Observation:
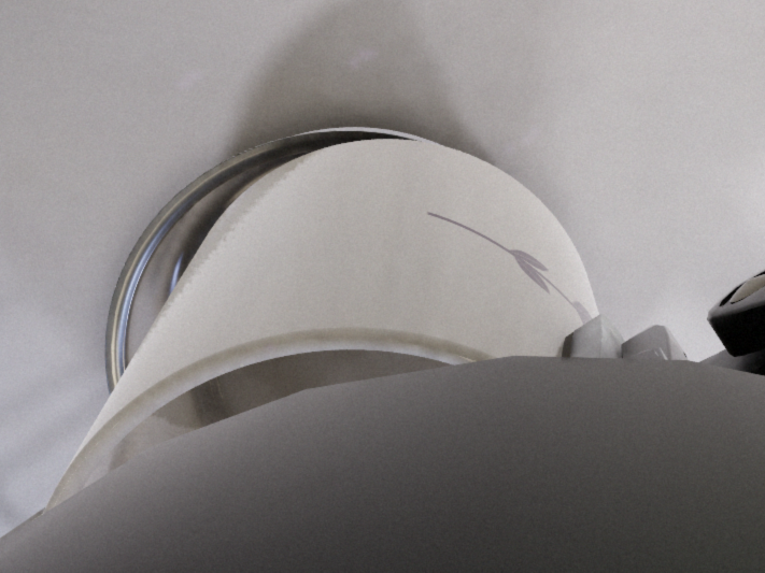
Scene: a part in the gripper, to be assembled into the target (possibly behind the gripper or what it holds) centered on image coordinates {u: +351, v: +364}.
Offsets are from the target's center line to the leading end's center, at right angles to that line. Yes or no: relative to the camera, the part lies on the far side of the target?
No
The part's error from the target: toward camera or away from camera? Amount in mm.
Toward camera, 10 mm.
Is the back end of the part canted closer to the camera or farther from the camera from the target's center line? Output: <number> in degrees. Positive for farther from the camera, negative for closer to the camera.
-0.5
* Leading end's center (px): [390, 338]
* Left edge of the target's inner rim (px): [119, 335]
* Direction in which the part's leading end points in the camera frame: [-0.07, -0.25, 0.97]
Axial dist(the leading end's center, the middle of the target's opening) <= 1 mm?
No
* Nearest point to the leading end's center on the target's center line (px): [349, 378]
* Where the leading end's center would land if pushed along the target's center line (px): [392, 325]
